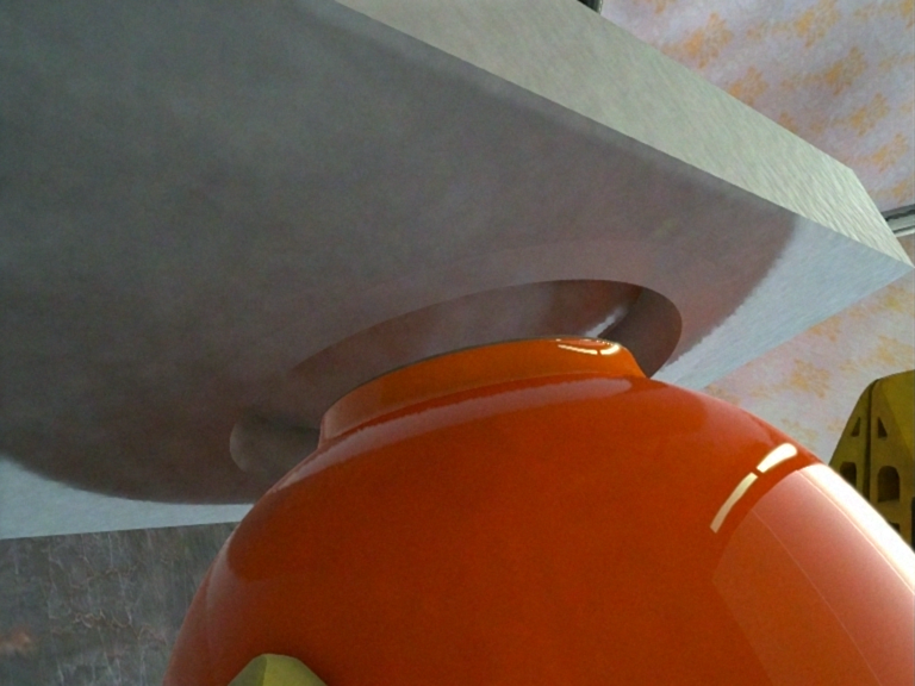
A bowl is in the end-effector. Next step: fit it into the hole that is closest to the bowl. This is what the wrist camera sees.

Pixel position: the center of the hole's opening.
(464, 406)
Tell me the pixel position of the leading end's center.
(477, 396)
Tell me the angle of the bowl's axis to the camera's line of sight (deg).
74.0 deg
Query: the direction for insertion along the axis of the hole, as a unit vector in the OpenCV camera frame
[-0.27, -0.87, 0.42]
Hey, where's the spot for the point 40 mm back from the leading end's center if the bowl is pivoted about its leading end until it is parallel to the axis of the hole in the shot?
(553, 635)
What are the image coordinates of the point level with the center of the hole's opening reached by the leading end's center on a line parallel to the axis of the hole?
(472, 380)
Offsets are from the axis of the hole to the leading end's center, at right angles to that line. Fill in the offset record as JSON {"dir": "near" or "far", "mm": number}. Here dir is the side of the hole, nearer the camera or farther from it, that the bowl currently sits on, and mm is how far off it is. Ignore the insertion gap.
{"dir": "near", "mm": 11}
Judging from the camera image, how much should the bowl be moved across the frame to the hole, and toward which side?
3 mm toward the left
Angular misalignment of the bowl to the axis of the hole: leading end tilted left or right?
Right
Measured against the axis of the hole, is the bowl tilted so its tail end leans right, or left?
Left
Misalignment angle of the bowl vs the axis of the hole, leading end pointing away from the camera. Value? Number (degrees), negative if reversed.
-4.5
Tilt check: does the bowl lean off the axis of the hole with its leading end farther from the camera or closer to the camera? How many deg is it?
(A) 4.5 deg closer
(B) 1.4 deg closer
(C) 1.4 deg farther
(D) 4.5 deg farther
A
